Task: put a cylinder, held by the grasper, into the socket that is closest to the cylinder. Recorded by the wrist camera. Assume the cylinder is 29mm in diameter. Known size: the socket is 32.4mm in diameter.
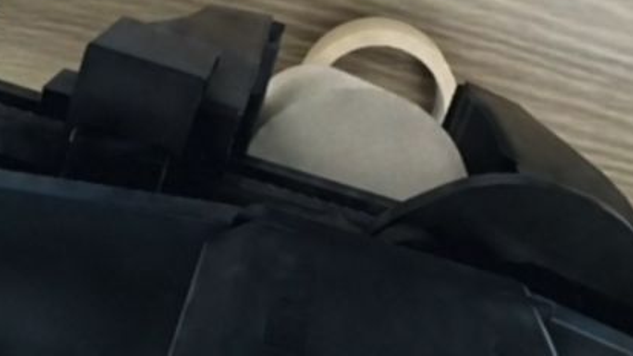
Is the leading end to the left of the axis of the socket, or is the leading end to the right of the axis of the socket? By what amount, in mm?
left, 15.6 mm
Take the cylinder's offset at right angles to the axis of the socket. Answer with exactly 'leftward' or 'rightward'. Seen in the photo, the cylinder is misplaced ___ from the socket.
leftward
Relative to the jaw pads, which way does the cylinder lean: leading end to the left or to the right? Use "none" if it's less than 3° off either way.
none
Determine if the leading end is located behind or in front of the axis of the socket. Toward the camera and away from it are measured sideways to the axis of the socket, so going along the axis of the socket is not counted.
in front
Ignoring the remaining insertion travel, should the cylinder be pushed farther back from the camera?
Yes.
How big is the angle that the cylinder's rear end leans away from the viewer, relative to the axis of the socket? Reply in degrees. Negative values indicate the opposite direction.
-13
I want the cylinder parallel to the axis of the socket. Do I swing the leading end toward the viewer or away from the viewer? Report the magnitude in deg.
toward, 13°
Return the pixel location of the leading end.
(312, 128)
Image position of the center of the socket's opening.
(377, 110)
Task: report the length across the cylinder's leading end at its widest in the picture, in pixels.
129 px
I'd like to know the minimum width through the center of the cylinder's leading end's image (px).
127 px
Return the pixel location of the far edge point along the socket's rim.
(381, 172)
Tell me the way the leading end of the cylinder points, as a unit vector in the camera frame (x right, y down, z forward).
[-0.11, -0.05, 0.99]
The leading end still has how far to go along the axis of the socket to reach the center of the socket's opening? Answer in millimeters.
17.2 mm
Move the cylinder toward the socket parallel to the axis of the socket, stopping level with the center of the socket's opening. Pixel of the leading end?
(313, 104)
